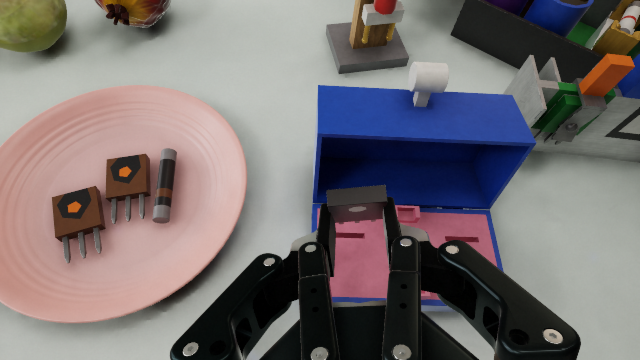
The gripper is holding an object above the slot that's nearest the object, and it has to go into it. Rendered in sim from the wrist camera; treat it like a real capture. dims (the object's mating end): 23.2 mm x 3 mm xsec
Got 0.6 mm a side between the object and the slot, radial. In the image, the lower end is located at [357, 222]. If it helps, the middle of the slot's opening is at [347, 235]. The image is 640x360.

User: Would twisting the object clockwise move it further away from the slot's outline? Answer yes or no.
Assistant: No
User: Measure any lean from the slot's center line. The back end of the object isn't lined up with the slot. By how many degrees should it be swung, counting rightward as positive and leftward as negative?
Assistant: +5°
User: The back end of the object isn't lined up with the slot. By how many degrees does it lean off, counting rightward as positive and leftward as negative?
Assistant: -5°
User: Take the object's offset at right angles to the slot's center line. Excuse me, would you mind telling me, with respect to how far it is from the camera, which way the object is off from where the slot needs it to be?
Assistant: Too near the camera
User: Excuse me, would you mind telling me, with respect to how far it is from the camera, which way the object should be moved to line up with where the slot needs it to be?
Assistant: Farther from the camera
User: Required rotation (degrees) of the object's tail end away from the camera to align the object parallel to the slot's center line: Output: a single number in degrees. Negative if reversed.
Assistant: 11
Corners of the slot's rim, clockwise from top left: [330, 232], [364, 233], [364, 238], [330, 237]
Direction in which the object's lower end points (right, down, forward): [0.10, 0.35, 0.93]
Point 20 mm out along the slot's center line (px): [351, 224]
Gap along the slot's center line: 34.5 mm
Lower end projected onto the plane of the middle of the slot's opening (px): [350, 241]
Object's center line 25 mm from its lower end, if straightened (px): [363, 205]
